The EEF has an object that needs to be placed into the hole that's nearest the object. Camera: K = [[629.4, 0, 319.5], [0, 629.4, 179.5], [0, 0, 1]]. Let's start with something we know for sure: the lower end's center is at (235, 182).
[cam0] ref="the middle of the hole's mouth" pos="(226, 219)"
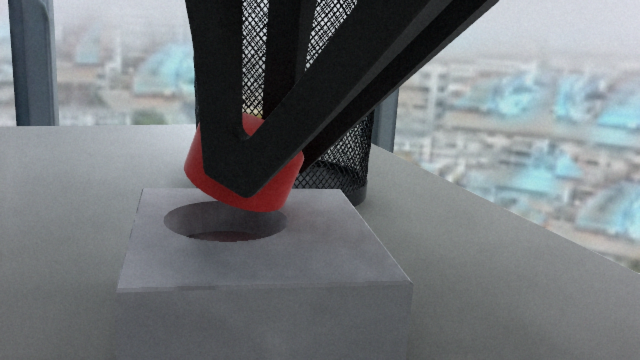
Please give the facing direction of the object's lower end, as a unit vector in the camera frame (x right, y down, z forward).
[-0.39, 0.85, 0.36]
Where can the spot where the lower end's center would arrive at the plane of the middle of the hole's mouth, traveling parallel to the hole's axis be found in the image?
(235, 209)
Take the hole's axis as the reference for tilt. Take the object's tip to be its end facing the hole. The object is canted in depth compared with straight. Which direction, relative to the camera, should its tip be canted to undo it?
Toward the camera
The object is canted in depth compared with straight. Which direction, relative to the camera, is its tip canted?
Away from the camera
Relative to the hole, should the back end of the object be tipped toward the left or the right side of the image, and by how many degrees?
Toward the left side, 18 degrees
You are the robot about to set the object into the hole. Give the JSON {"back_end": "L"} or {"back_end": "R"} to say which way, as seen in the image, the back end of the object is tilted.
{"back_end": "R"}
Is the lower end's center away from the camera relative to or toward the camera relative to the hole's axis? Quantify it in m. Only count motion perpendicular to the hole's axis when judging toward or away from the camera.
Away, 0.0086 m
